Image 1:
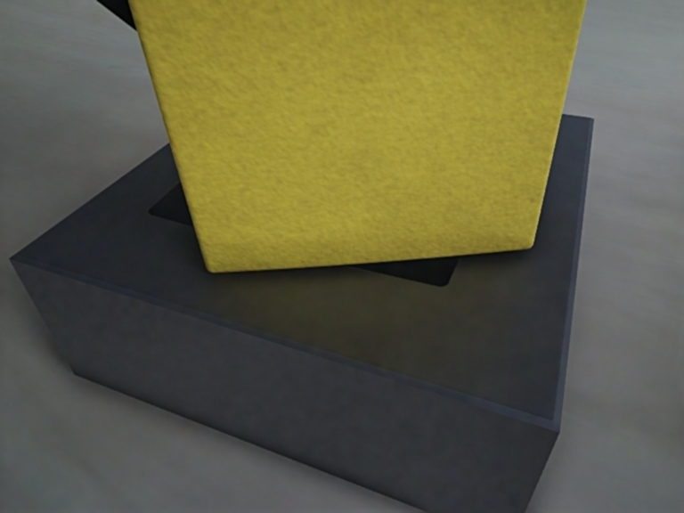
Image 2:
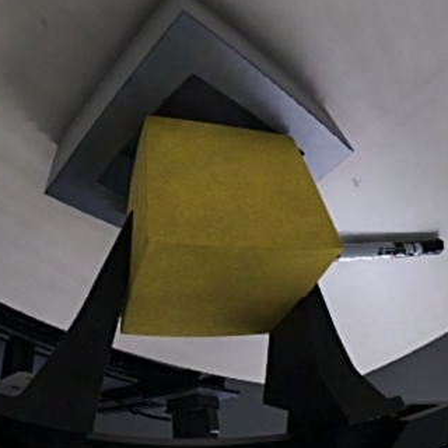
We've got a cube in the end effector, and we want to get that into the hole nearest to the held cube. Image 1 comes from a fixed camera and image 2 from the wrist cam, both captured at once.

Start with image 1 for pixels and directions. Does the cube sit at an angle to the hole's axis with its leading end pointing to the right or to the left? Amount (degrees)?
Right, 0.9 degrees

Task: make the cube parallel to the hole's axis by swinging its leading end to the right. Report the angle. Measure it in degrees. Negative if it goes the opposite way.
-0.9

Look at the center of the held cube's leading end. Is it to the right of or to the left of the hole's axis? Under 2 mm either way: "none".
Right

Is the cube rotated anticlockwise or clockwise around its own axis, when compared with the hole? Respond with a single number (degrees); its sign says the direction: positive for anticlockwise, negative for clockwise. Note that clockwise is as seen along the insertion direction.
26.4

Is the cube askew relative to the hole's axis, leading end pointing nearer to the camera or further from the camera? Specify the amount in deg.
Further, 0.1 degrees

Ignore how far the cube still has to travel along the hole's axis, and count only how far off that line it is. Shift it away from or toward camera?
Away

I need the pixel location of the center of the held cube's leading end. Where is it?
(357, 178)

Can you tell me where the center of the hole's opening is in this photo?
(344, 167)

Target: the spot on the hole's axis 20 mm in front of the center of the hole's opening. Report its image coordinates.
(342, 85)

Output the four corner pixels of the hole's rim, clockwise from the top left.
(140, 214), (283, 95), (510, 129), (450, 292)

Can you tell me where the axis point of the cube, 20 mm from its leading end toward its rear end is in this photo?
(354, 93)

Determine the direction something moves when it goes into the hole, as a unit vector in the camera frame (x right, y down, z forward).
[0.03, 0.77, 0.64]

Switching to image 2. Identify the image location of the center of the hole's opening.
(201, 169)

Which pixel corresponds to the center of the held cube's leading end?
(203, 181)

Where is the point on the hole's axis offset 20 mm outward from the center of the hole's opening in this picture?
(208, 203)

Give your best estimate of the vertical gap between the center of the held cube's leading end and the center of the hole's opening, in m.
0.0007 m

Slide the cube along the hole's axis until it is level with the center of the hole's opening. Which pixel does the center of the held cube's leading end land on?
(203, 180)

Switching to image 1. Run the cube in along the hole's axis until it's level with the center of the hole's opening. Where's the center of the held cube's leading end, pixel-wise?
(357, 181)
